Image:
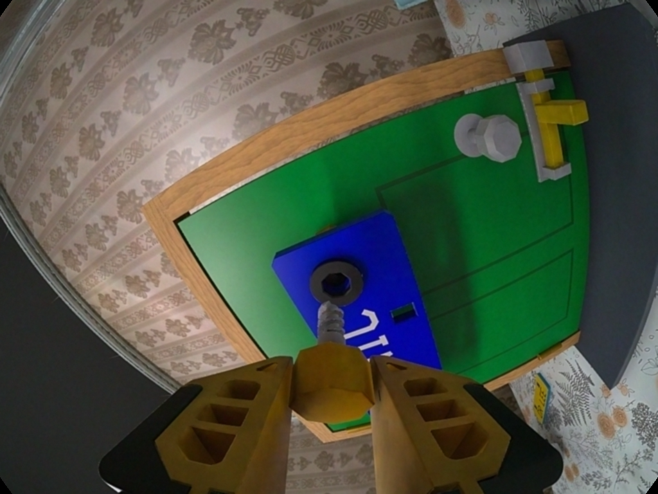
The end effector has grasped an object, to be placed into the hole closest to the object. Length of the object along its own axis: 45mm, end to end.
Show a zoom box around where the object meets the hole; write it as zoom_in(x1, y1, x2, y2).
zoom_in(250, 250, 410, 410)
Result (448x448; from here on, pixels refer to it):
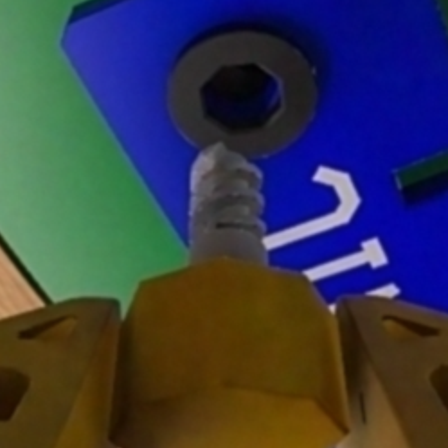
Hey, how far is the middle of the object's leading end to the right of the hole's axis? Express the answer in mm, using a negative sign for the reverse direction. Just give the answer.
-2.7
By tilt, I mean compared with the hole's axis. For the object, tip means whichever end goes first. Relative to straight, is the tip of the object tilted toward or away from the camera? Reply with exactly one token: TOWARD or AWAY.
TOWARD
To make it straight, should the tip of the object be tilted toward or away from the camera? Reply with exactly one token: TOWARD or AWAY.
AWAY
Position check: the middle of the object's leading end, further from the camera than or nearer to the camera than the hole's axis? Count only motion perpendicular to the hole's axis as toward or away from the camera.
further
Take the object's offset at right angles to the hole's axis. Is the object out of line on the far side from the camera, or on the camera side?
On the far side from the camera, 3.2 mm.
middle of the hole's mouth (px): (242, 99)
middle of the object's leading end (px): (226, 164)
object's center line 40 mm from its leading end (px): (228, 406)
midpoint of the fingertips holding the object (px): (231, 330)
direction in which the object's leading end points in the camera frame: [0.00, -0.50, 0.87]
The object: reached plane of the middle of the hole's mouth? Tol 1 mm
no
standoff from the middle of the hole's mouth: 12.9 mm
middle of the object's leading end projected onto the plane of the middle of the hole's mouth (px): (226, 116)
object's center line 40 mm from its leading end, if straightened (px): (227, 385)
